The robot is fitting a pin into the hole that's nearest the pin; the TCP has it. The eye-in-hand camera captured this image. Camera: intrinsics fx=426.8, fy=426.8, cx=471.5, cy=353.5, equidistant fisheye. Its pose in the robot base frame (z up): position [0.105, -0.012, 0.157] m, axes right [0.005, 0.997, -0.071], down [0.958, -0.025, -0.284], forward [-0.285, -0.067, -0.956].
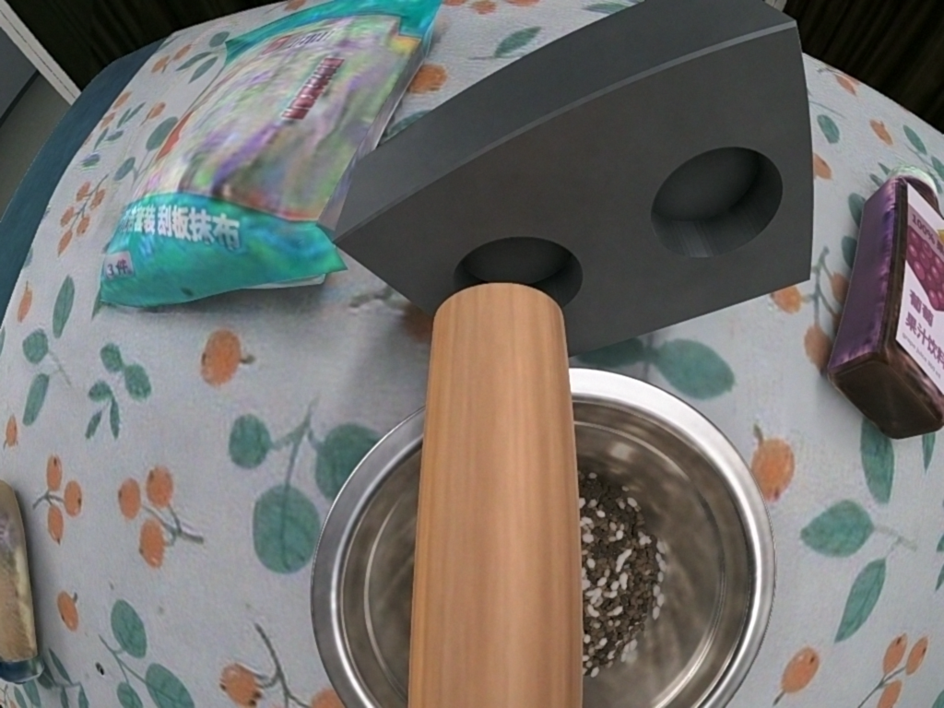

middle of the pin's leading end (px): (498, 321)
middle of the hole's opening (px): (518, 283)
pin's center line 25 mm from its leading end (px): (500, 439)
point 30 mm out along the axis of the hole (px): (525, 415)
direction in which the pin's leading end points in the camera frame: [0.02, -0.86, 0.50]
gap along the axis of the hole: 9 mm
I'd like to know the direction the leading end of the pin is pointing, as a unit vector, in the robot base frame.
[-0.97, 0.01, -0.24]
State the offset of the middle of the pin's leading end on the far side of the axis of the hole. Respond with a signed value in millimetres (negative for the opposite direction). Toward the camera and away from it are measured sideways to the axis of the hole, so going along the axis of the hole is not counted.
1
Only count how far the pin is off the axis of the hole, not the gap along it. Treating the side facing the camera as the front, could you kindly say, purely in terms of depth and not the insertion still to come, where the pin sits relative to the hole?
Behind it
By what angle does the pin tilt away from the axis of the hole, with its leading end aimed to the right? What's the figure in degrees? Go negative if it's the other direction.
1
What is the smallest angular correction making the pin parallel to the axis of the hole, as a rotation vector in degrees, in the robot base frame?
[0, 0, 0]
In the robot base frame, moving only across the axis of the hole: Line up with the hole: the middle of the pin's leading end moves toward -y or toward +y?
+y
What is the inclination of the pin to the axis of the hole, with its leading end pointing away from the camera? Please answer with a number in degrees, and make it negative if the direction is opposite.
0
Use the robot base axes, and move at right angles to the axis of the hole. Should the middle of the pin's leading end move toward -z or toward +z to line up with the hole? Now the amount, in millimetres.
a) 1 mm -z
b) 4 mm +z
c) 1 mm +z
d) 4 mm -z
c
